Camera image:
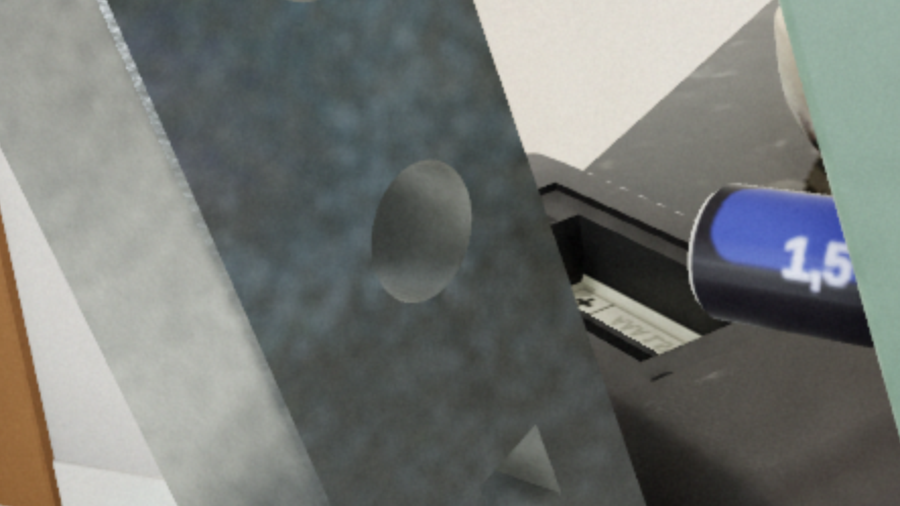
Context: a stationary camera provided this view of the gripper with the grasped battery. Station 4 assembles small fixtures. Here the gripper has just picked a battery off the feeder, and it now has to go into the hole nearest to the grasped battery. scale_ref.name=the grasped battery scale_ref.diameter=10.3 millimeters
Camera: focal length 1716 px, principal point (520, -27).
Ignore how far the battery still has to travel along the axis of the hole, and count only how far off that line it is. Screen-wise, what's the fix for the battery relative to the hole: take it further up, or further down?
Take it further down on the screen.
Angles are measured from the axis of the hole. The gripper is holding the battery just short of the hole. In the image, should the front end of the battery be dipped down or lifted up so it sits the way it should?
up
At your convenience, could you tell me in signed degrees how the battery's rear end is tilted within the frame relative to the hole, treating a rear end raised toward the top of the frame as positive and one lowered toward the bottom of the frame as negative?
+2°
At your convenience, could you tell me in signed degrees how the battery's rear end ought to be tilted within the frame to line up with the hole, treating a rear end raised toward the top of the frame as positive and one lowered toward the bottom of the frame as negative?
-2°
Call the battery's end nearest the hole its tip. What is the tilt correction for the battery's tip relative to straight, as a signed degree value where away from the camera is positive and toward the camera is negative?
+3°
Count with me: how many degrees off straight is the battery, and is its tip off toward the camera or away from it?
3 degrees, toward the camera.
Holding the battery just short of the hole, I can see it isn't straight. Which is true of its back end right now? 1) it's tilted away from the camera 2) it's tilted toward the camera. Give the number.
1
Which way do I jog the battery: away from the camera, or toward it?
toward
